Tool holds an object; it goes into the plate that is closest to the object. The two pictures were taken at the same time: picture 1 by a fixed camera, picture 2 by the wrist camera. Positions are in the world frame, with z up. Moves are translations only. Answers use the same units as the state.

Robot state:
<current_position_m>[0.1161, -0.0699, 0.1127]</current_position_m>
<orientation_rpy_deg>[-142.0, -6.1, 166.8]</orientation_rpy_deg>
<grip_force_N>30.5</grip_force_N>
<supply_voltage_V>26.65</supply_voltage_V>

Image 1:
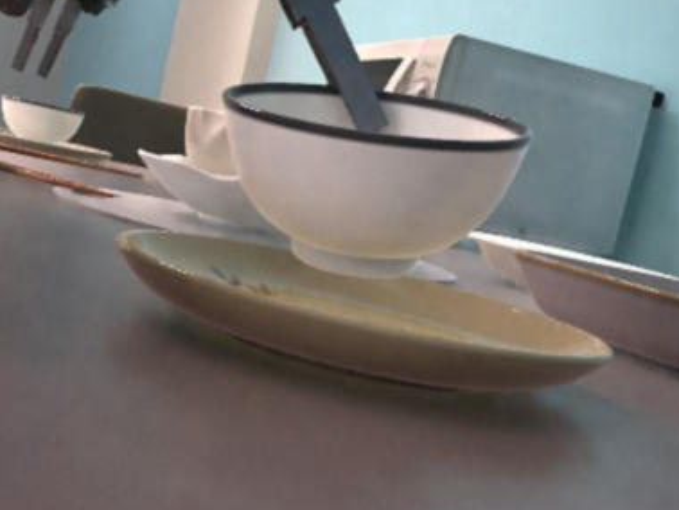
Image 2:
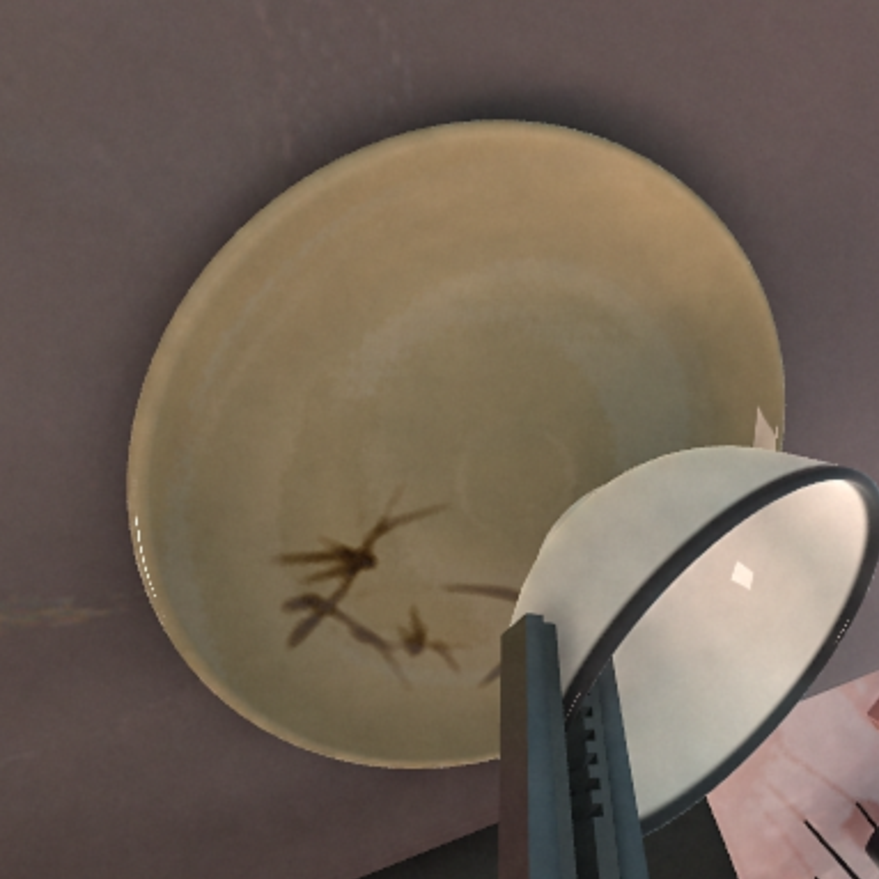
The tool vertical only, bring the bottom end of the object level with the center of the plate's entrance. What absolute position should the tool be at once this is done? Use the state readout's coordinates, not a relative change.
[0.1161, -0.0699, 0.1013]
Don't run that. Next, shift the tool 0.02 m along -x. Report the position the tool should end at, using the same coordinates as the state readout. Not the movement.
[0.0961, -0.0699, 0.1127]
